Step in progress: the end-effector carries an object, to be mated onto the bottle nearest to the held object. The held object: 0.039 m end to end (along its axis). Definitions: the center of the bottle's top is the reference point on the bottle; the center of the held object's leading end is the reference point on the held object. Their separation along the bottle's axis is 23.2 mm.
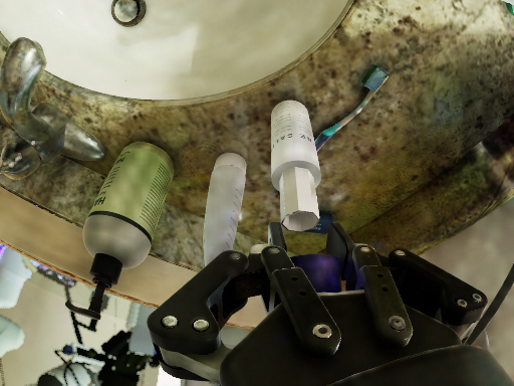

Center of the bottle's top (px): [300, 222]
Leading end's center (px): [309, 262]
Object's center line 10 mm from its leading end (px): [310, 279]
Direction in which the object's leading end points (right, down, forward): [0.02, -0.85, 0.52]
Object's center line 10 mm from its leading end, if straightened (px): [310, 278]
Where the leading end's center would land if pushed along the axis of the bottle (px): [307, 230]
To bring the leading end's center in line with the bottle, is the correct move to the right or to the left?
Left
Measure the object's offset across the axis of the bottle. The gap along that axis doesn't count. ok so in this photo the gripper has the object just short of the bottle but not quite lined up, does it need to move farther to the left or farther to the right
farther to the left
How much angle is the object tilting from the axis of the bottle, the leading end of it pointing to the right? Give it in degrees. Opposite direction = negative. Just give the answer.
1
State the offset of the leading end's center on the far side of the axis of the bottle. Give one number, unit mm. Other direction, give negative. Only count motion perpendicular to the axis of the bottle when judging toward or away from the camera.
10
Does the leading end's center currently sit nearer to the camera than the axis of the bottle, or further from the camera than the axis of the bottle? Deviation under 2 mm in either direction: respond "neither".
Further
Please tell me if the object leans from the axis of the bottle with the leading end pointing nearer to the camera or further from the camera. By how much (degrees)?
10° nearer
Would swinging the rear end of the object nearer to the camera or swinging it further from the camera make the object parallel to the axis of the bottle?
Nearer
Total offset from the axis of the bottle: 10 mm
